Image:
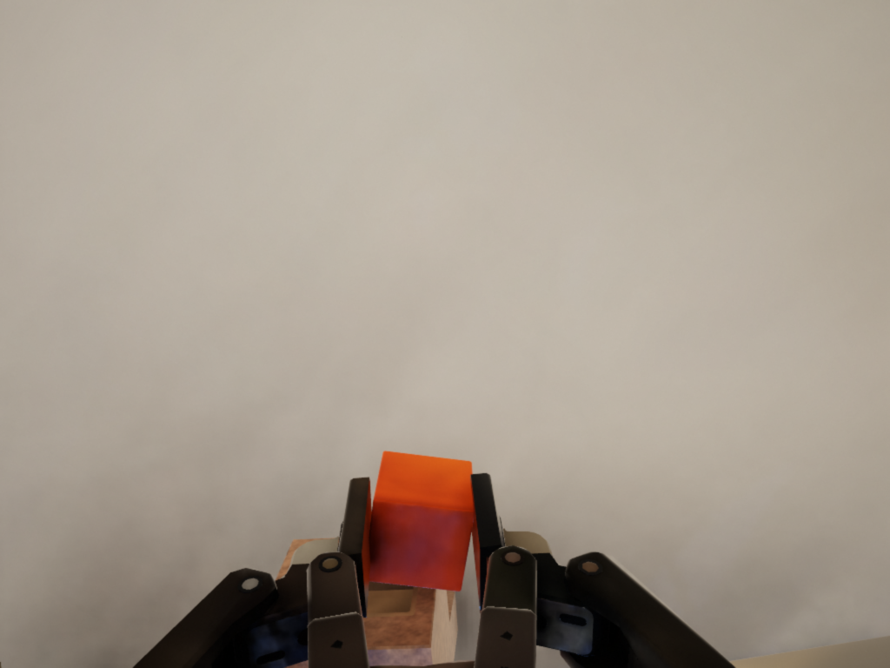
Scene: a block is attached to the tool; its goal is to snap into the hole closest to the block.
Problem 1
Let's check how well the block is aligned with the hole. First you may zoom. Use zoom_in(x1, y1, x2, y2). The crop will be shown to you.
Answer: zoom_in(220, 338, 550, 668)
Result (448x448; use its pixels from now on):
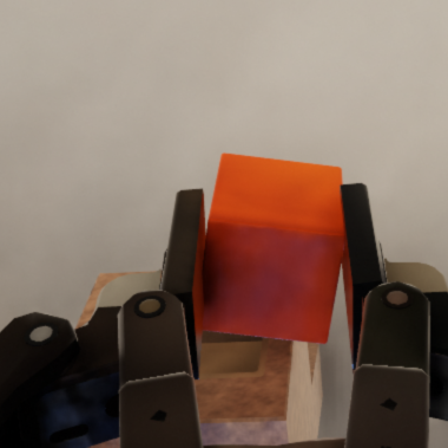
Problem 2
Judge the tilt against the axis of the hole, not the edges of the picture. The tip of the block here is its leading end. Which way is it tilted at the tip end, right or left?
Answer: left
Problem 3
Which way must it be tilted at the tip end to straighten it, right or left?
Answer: right
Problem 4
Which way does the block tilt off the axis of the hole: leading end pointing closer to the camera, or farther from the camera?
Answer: Farther
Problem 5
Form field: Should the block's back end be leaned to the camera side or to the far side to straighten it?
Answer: The back end should be leaned 3° to the far side.
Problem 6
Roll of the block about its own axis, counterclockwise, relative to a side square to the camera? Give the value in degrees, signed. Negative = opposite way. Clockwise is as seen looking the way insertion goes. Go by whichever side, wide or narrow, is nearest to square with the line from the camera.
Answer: 2
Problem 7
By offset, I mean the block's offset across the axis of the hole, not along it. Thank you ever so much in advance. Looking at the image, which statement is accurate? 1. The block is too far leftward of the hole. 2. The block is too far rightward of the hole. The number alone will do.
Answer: 2
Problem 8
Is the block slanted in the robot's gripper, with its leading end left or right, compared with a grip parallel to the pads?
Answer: Left
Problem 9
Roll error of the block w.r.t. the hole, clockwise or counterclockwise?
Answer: Counterclockwise
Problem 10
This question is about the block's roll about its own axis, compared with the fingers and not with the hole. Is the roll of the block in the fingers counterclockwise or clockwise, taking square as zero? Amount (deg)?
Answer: Clockwise, 3°
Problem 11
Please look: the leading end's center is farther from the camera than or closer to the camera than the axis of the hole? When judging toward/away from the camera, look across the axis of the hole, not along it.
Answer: Closer
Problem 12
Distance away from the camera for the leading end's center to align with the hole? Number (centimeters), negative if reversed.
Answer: 1.1
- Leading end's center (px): (264, 296)
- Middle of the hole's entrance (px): (201, 328)
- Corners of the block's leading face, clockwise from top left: (209, 251), (325, 265), (327, 346), (195, 331)
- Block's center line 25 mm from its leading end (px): (277, 206)
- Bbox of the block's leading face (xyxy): [195, 251, 327, 346]
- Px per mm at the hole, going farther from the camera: 2.6
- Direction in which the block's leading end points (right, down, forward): [-0.13, 0.94, 0.32]
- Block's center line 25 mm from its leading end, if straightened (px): (254, 204)
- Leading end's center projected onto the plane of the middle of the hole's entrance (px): (270, 345)
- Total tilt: 12°
